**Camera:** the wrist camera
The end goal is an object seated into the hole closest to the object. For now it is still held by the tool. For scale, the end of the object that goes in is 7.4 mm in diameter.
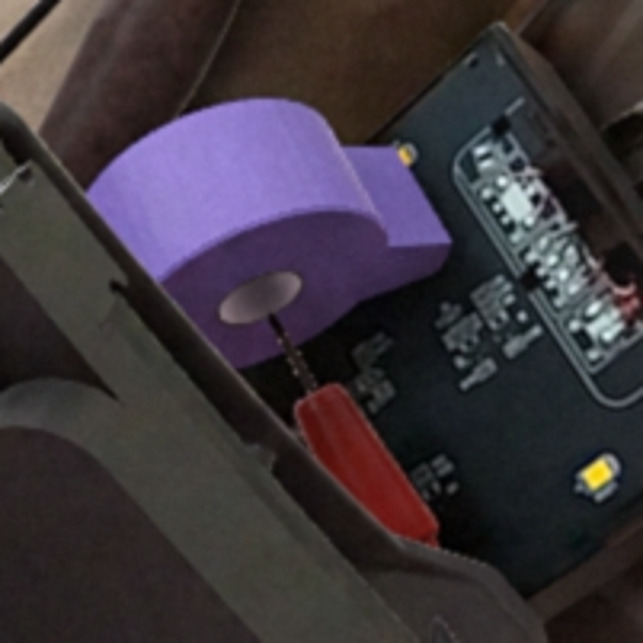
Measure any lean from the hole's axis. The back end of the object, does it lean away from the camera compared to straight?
Yes

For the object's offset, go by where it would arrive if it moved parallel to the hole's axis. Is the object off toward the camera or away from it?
away

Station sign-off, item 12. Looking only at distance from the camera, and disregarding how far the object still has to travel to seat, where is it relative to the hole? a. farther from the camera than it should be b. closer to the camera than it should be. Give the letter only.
a

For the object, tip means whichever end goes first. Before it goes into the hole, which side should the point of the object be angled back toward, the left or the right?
It should be angled back toward the right.
